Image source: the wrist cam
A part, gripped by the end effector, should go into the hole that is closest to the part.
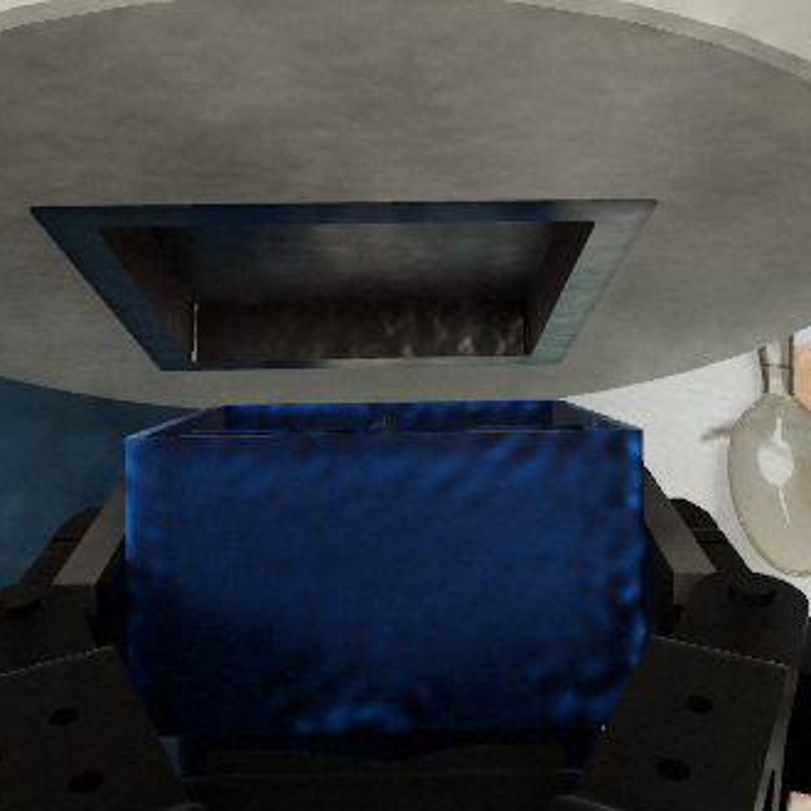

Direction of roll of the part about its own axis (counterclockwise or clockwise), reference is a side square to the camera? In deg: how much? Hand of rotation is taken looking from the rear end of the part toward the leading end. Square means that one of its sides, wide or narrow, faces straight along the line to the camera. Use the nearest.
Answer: counterclockwise, 1°
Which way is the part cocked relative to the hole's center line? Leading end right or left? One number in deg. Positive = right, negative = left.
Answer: 0
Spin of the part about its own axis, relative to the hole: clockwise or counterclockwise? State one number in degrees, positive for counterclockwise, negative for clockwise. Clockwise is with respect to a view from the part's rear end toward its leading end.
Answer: 1
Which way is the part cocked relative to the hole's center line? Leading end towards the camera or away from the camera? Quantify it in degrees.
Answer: towards, 17°
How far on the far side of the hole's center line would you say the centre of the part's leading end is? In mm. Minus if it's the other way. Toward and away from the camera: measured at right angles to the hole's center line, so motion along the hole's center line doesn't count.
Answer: -3
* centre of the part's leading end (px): (387, 415)
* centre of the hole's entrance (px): (355, 304)
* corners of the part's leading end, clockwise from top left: (122, 438), (215, 405), (561, 399), (645, 429)
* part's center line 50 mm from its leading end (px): (392, 745)
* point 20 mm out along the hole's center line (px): (357, 426)
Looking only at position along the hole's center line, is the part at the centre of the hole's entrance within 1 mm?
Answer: no
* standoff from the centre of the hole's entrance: 19 mm
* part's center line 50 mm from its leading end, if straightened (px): (393, 771)
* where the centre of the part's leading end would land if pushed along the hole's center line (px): (385, 297)
